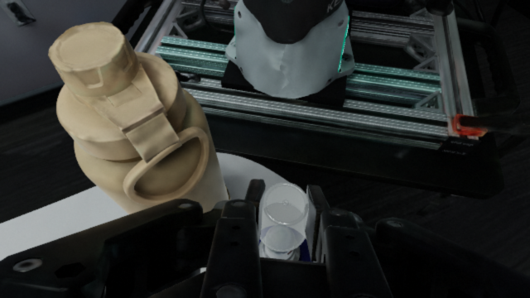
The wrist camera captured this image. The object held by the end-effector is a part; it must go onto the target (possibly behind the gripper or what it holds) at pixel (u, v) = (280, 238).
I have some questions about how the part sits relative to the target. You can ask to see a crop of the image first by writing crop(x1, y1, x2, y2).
crop(240, 190, 340, 290)
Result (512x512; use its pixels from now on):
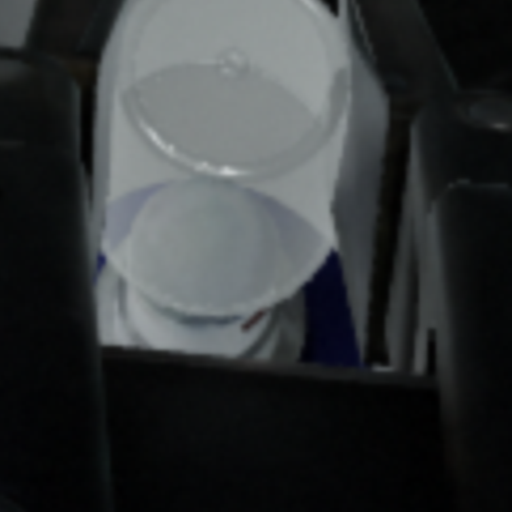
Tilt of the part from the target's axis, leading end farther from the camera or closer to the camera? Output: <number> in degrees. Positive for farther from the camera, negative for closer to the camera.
0
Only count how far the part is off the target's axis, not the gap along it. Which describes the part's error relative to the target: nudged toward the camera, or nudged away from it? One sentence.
It's nudged away from the camera.
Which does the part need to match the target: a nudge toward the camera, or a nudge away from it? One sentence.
It needs a nudge toward the camera.
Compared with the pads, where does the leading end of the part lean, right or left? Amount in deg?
0°
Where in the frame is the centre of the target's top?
(204, 249)
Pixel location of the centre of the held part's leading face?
(213, 183)
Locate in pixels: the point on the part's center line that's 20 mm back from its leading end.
(224, 116)
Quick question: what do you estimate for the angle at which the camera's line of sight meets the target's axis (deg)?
16
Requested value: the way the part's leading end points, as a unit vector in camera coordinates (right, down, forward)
[-0.01, 0.52, 0.85]
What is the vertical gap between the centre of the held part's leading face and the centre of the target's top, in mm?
18.3
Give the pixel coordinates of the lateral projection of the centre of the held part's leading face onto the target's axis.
(210, 201)
